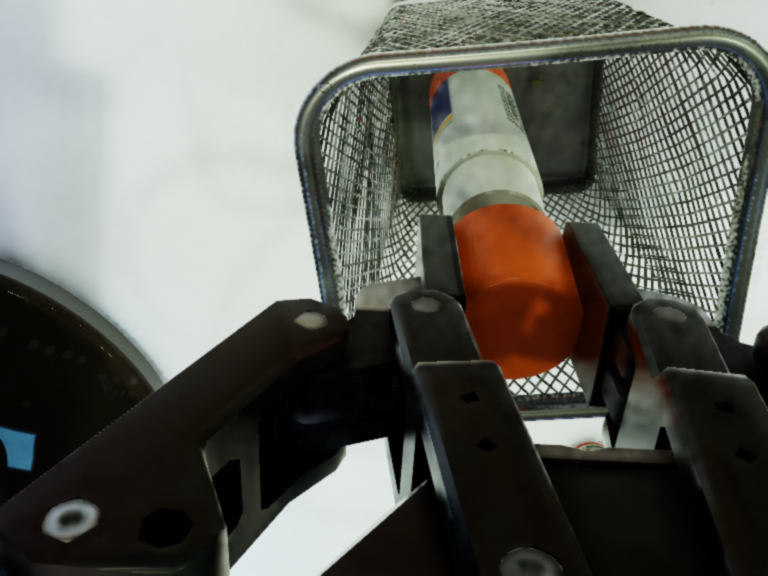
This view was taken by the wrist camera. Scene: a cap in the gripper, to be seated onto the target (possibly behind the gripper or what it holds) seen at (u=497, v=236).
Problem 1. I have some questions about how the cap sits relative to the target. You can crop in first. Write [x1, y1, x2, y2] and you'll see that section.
[370, 80, 660, 370]
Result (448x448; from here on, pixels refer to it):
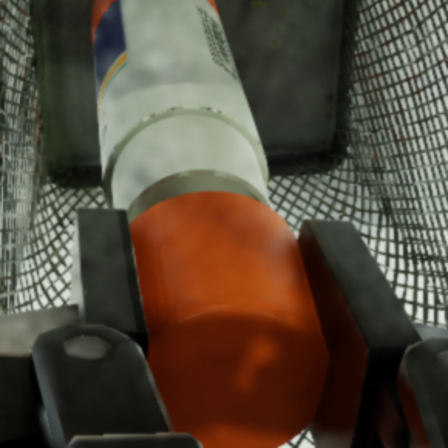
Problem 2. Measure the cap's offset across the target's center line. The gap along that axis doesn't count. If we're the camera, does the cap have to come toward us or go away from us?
away from us
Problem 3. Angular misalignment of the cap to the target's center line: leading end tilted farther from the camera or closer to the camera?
closer
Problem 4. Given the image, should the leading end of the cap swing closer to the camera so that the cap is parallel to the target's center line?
no
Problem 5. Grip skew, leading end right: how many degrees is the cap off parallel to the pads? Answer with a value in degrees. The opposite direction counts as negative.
0.3
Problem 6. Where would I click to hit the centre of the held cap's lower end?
(203, 272)
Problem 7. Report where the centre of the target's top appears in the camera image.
(196, 241)
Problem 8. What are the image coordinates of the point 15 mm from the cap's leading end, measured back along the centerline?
(214, 339)
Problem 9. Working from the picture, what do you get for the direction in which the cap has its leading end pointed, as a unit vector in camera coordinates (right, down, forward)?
[0.01, -0.62, 0.78]
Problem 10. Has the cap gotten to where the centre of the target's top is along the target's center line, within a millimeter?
no
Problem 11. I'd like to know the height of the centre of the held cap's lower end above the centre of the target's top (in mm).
11.8
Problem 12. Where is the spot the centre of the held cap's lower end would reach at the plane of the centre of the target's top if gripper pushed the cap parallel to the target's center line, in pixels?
(195, 231)
